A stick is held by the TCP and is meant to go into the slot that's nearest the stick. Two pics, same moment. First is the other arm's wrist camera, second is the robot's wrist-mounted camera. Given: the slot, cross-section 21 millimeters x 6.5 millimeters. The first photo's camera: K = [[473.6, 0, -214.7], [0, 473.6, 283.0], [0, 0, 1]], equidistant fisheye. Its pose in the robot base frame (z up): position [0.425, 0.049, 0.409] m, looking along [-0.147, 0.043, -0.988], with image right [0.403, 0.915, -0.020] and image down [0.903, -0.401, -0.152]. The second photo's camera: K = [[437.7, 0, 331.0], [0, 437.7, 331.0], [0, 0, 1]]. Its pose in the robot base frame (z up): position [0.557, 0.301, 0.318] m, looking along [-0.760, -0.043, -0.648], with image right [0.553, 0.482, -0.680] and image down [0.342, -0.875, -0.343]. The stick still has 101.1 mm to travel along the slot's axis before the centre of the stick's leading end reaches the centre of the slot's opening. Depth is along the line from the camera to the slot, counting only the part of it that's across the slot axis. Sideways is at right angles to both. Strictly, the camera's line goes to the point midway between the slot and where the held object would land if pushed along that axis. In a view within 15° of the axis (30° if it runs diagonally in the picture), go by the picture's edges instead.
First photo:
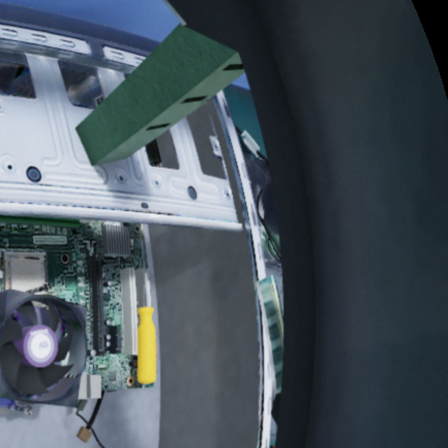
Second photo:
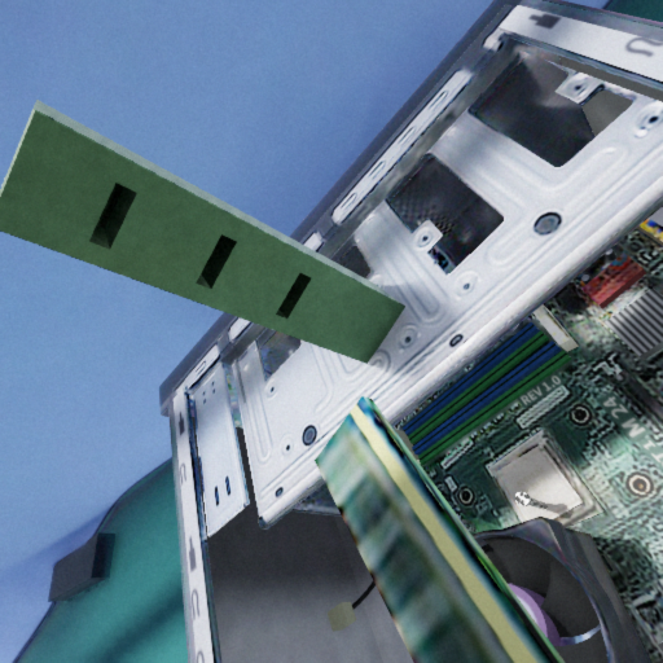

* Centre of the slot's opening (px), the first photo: (194, 99)
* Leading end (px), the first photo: (265, 278)
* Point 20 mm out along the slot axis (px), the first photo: (209, 133)
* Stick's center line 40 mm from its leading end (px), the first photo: (279, 353)
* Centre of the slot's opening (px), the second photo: (216, 262)
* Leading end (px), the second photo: (342, 429)
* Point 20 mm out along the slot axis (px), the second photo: (232, 283)
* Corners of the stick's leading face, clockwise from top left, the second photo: (362, 395), (371, 398), (323, 461), (313, 459)
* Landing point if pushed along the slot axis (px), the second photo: (209, 253)
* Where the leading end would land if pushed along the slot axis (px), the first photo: (200, 96)

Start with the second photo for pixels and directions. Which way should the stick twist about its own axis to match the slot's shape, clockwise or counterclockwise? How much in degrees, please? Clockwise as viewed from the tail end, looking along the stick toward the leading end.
Counterclockwise, 1 deg

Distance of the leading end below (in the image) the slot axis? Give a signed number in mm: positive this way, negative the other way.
-3.9

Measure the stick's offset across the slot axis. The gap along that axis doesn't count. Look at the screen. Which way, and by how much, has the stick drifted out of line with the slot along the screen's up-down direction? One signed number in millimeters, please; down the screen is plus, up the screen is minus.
-3.9 mm

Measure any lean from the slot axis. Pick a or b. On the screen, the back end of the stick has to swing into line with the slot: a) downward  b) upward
b

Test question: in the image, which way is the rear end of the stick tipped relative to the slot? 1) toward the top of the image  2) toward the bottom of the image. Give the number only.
2

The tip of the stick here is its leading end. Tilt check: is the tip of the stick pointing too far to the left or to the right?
right

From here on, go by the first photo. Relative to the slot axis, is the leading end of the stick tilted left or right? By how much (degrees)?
0 deg

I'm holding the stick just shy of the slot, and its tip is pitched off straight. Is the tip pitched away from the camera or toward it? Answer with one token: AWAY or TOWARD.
AWAY

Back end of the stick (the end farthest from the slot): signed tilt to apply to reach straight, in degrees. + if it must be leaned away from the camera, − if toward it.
5°
